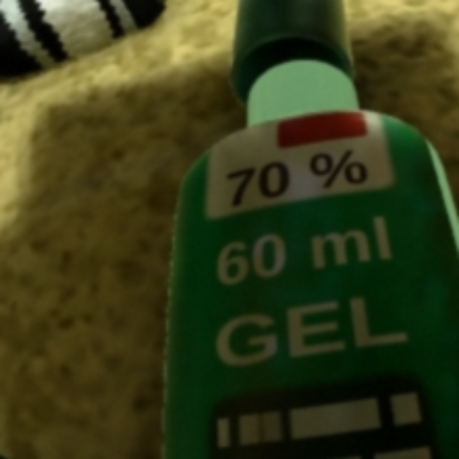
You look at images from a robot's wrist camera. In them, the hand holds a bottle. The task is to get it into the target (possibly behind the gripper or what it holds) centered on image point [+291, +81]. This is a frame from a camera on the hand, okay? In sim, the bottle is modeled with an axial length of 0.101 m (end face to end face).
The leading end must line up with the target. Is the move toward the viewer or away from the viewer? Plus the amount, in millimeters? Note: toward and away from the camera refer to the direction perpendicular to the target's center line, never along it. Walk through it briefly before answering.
Leading end at (302, 103), target at (291, 81)
Gap along the axis ≈ 4.8 mm
Pushed straight in, it lands at (301, 85)
Its miss has a component of 3.9 px away from the viewer
Scale that way ≈ 4.11 px/mm
Offset = 3.9 / 4.11 = 0.9 mm
=> 0.9 mm toward
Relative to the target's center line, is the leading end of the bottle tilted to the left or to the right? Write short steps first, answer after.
Leading end at (302, 103)
50 mm back along its center line: (329, 384)
If it were straight, that would be at (318, 391)
The difference has a component of 11.7 px to the right
At about 8.22 px/mm, that's 11.7 / 8.22 = 1.4 mm
Its back end leans asin(1.4 / 50) = 2° that way, so its leading end points to the left
=> Left
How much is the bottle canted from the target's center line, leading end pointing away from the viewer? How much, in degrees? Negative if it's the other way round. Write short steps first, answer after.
If it were straight, the bottle would be seen about 45° from end-on
It's seen about 42° from end-on
Its back end leans 45 - 42 = 3° toward the viewer, so its leading end points away from the viewer
=> 3
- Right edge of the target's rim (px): (347, 79)
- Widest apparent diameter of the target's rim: 111 px
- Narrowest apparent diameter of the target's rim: 82 px
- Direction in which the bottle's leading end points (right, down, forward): [-0.12, -0.73, 0.67]
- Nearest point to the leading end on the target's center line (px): (292, 100)
